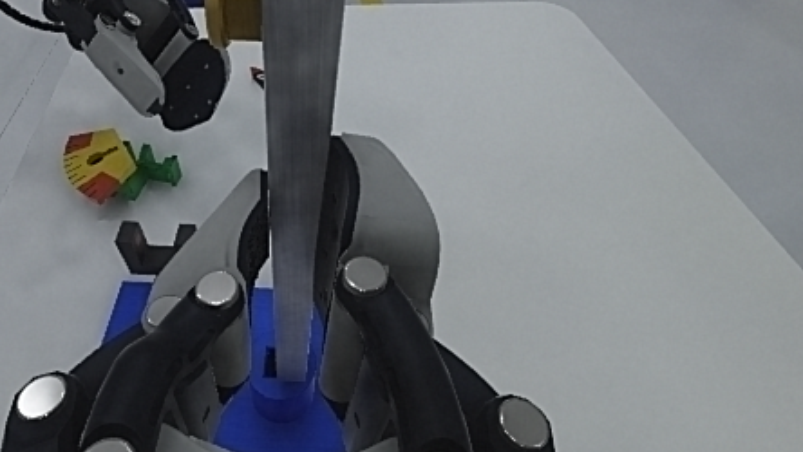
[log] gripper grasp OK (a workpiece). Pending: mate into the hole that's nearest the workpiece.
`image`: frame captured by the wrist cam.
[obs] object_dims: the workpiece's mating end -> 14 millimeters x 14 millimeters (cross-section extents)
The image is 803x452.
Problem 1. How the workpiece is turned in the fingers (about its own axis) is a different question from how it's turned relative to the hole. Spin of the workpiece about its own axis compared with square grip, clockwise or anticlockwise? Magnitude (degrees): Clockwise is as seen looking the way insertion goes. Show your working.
Across its bottom, its midline runs from [277, 366] to [305, 367]
Square in the fingers, that would run from [277, 366] to [305, 368]
So it's rolled about 1° anticlockwise
Answer: 1 degree anticlockwise
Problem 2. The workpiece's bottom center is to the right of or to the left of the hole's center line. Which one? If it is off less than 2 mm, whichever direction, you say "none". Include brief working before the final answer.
Bottom at [291, 367], hole at [280, 362]
Gap along the axis ≈ 0.9 mm
Pushed straight in, it lands at [291, 367]
Its miss has a component of 10.9 px to the right
Scale that way ≈ 1.99 px/mm
Offset = 10.9 / 1.99 = 5.5 mm
Answer: Right
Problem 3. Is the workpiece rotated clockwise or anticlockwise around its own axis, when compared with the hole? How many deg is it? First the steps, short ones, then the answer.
Across its bottom, its midline runs from [277, 366] to [305, 367]
Matched to the hole, that would run from [277, 366] to [305, 368]
So it's rolled about 1° anticlockwise
Answer: 1 degree anticlockwise
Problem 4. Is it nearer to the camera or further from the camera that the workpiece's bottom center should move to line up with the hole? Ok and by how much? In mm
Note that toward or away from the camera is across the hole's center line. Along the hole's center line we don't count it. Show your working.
Bottom at [291, 367], hole at [280, 362]
Gap along the axis ≈ 0.9 mm
Pushed straight in, it lands at [291, 367]
Its miss has a component of 5.8 px nearer to the camera
Scale that way ≈ 1.98 px/mm
Offset = 5.8 / 1.98 = 2.9 mm
Answer: 2.9 mm further
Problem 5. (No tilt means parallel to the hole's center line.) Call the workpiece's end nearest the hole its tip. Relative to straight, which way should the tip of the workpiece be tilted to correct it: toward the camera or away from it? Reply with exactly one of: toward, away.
toward
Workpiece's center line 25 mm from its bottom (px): [292, 348]
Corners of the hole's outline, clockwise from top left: [267, 347], [296, 348], [294, 378], [264, 376]
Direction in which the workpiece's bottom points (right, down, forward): [-0.02, 0.63, 0.78]
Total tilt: 2 degrees
